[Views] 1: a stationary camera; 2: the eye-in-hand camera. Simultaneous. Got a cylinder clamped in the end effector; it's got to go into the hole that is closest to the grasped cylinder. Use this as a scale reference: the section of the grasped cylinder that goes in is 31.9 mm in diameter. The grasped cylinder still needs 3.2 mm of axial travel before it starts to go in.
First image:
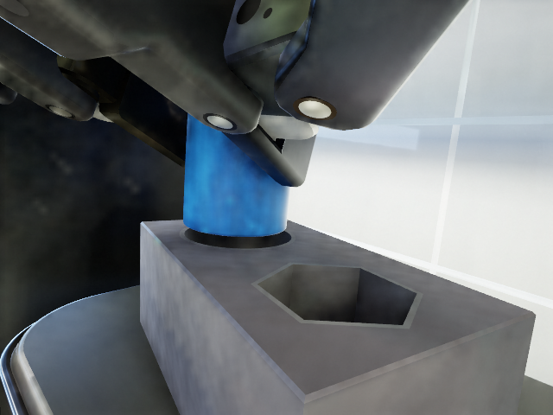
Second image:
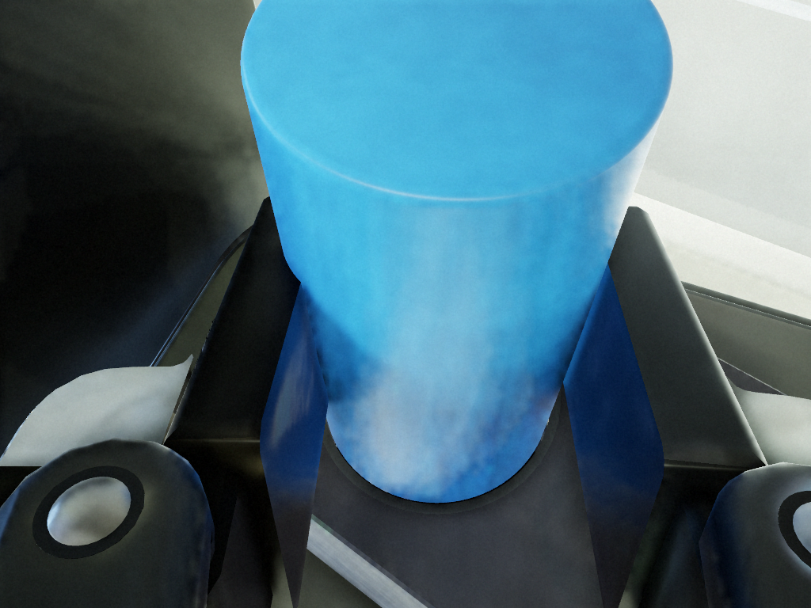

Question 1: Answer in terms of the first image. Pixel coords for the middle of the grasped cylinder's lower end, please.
[235, 225]
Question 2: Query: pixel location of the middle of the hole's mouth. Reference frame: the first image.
[238, 233]
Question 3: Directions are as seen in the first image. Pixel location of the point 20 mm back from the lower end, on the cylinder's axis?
[239, 160]
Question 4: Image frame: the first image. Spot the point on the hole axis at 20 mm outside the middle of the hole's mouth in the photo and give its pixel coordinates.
[242, 170]
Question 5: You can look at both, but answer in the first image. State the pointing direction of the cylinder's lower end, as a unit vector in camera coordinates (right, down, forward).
[-0.08, 0.98, 0.16]
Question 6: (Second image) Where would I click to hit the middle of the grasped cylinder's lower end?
[436, 395]
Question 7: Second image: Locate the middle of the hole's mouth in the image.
[437, 391]
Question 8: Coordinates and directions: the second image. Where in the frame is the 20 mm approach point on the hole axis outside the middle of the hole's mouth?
[439, 323]
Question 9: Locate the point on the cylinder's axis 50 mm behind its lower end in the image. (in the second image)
[450, 143]
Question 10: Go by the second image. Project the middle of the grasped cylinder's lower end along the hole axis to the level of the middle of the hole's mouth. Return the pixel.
[436, 404]
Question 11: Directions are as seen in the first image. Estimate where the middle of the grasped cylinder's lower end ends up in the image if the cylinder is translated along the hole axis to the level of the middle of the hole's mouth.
[235, 235]
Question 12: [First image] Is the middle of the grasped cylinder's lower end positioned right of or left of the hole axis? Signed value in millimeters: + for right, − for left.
-1.2
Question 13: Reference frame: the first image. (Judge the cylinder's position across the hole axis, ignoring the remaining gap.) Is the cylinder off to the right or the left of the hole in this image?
The left
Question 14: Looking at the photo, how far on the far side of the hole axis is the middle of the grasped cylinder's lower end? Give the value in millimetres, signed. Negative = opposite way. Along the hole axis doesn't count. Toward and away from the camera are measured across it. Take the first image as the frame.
-1.7
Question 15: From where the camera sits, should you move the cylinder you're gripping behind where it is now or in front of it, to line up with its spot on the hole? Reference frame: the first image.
Behind
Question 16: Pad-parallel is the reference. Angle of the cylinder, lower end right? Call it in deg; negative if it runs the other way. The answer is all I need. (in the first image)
0.8
